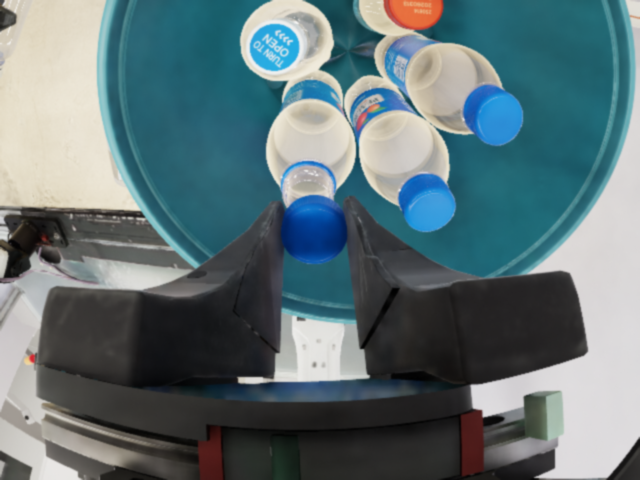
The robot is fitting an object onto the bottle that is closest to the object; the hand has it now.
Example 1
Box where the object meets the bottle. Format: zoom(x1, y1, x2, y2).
zoom(240, 160, 370, 290)
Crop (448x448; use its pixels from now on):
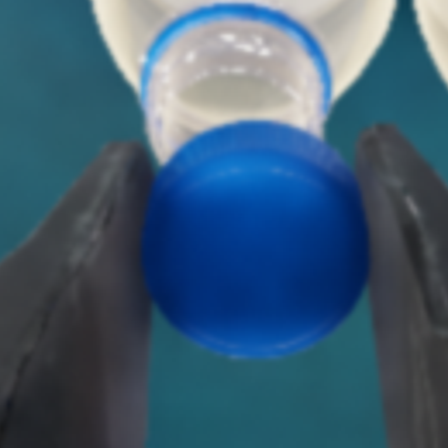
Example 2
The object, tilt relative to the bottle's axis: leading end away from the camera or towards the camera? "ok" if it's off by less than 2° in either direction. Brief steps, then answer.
If it were straight, the object would be seen about 38° from end-on
It's seen about 24° from end-on
Its rear end leans 38 - 24 = 14° towards the camera, so its leading end points away from the camera
=> away
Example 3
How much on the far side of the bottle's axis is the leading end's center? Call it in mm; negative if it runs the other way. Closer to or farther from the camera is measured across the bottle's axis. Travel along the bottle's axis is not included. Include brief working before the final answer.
Leading end at (255, 223), bottle at (233, 136)
Gap along the axis ≈ 18.0 mm
Pushed straight on, it lands at (256, 150)
Its miss has a component of 13.1 px away from the camera
Scale that way ≈ 5.5 px/mm
Offset = 13.1 / 5.5 = 2.4 mm
=> 2.4
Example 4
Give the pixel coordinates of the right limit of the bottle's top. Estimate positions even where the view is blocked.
(316, 139)
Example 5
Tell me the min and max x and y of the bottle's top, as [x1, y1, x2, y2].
[150, 64, 315, 202]
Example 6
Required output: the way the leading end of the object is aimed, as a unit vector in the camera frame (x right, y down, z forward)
[-0.02, -0.46, 0.89]
